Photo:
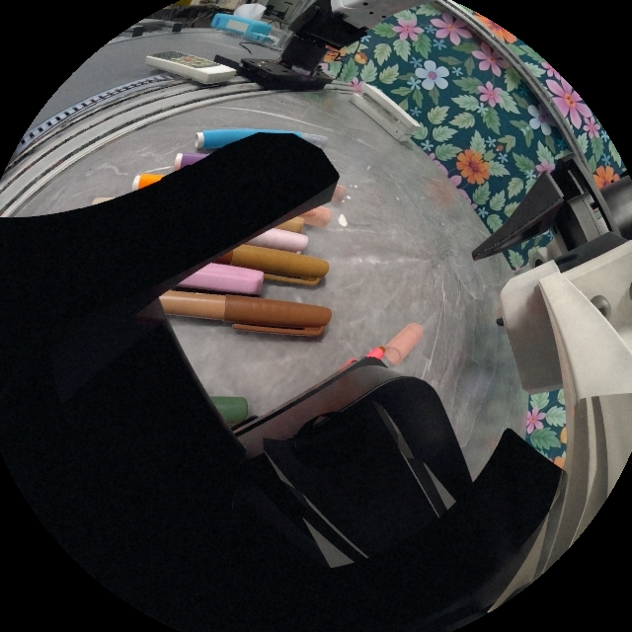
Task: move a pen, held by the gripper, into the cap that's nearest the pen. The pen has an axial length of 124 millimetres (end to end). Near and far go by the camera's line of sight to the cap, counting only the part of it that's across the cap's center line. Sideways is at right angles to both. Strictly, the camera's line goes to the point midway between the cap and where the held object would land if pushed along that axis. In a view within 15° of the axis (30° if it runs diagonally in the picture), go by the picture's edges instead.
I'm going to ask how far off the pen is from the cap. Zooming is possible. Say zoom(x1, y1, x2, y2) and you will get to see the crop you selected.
zoom(330, 290, 430, 390)
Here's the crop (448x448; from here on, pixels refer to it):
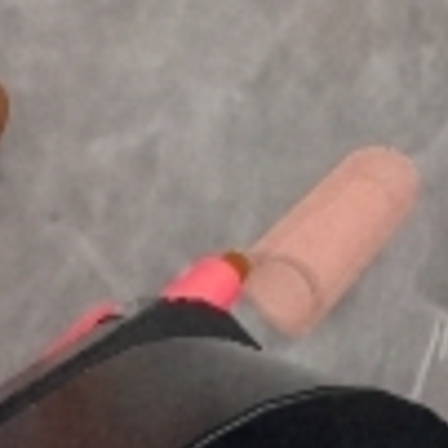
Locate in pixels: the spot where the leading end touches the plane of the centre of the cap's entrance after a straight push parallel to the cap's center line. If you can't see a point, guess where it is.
(268, 236)
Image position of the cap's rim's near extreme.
(299, 274)
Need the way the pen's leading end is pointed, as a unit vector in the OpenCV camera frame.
[0.68, -0.39, 0.62]
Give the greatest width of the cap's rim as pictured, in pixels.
70 px
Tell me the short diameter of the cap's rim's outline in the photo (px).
48 px
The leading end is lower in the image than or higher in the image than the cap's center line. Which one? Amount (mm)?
higher, 7.3 mm
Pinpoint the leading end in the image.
(246, 257)
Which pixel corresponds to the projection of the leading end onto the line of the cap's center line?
(260, 313)
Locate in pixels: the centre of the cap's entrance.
(281, 291)
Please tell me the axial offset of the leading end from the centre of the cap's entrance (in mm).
6.1 mm
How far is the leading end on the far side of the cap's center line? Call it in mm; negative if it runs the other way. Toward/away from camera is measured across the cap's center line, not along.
-6.3
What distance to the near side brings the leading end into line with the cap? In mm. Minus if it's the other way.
-6.3
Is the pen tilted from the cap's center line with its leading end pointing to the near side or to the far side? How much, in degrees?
far side, 4°
